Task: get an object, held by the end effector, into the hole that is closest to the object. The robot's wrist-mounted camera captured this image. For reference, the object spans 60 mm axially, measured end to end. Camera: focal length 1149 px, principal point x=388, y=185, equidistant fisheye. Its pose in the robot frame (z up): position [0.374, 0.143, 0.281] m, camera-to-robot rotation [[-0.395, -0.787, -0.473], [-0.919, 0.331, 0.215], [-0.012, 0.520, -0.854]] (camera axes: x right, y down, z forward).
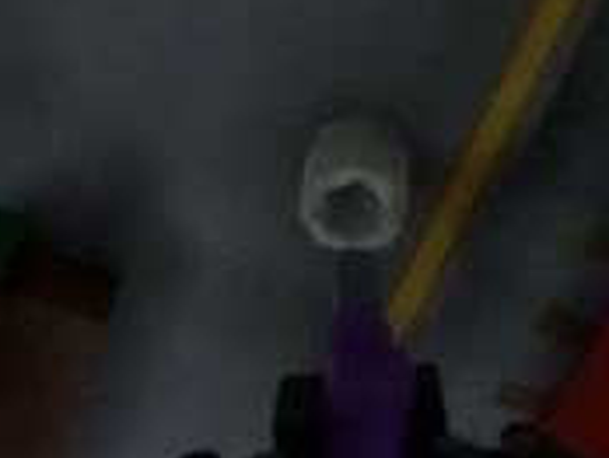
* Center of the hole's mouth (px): x=353, y=212
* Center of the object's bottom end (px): x=355, y=259
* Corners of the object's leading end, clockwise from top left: x=338, y=243, x=373, y=245, x=371, y=274, x=336, y=272
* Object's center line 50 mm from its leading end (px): x=362, y=432
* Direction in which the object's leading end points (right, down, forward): [-0.05, -0.50, 0.86]
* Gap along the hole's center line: 28.1 mm
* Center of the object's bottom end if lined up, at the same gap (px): x=348, y=288
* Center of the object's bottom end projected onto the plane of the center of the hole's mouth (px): x=359, y=184

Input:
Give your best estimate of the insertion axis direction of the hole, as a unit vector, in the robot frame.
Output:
[0.00, 0.00, -1.00]

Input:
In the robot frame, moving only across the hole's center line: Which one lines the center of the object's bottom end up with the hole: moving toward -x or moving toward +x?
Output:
-x

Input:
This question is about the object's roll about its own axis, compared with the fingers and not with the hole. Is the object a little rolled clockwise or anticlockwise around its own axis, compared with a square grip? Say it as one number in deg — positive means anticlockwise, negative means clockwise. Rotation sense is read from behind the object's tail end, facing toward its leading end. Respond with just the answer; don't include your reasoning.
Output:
-10

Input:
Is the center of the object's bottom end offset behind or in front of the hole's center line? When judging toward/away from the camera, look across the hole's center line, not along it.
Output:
In front

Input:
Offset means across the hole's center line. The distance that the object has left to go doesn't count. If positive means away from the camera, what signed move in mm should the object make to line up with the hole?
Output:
+7.2 mm

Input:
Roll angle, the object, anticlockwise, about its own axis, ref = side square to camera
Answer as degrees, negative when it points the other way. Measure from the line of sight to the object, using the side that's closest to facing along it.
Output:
-6

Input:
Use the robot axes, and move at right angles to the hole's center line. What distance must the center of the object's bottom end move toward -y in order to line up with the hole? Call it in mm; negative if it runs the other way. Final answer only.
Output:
-4.2

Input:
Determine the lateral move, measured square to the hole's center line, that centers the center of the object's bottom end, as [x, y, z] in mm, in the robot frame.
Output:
[-5.9, 4.2, 0.0]
